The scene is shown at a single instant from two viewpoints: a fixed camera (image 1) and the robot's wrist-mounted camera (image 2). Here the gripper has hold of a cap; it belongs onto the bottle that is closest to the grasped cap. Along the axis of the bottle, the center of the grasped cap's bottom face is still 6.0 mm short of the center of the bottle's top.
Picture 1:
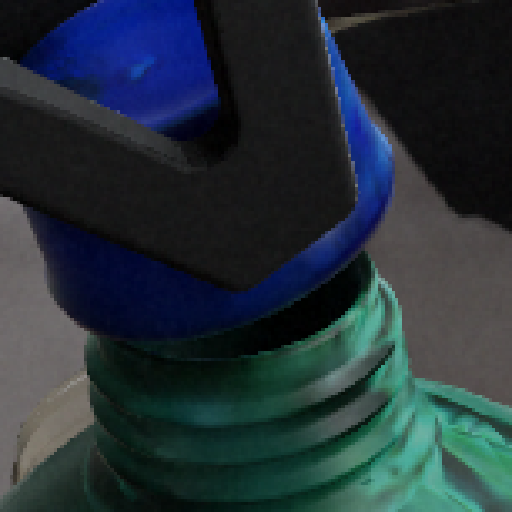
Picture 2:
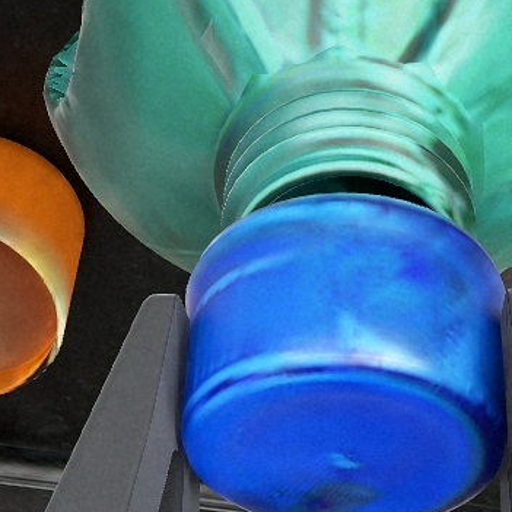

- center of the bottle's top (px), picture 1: (234, 287)
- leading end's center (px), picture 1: (224, 231)
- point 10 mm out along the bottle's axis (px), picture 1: (219, 197)
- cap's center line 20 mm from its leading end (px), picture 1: (151, 60)
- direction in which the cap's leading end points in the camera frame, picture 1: [0.35, 0.80, 0.49]
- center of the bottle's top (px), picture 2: (348, 267)
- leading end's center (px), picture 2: (345, 300)
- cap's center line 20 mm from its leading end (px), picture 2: (342, 457)
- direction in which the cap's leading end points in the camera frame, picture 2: [0.04, -0.75, 0.66]
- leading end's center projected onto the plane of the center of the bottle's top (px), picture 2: (345, 267)
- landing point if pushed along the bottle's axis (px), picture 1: (233, 285)
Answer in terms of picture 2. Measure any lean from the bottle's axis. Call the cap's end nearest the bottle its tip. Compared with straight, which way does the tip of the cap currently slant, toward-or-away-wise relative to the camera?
Toward the camera
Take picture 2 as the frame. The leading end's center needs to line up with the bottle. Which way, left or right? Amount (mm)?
0 mm
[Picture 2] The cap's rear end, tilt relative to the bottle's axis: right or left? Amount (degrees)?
left, 1°
